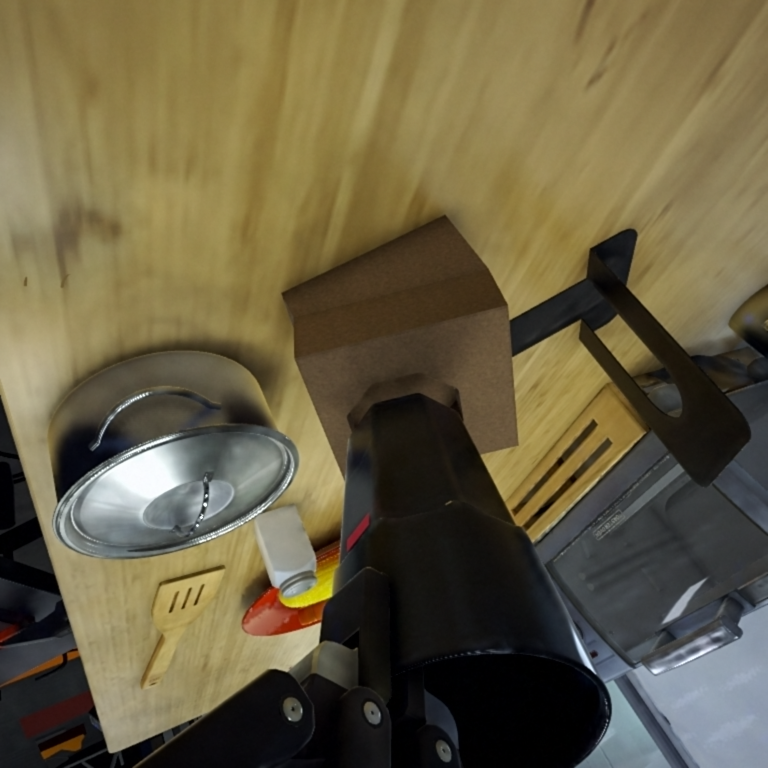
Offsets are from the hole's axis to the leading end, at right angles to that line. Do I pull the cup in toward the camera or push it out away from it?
Push it out away from the camera, 14.2 mm.
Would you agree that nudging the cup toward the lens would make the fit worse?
Yes
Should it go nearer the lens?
No
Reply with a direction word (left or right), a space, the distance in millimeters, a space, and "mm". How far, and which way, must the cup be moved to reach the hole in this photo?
right 2.0 mm
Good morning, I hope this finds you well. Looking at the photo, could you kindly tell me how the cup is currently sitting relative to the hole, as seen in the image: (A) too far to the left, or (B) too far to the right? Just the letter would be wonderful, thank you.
A
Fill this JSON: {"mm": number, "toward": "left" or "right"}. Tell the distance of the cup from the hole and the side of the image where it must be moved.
{"mm": 2.0, "toward": "right"}
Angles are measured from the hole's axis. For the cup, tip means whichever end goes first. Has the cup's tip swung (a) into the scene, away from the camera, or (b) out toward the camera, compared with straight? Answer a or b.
a
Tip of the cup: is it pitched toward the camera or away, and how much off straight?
Away, 10°
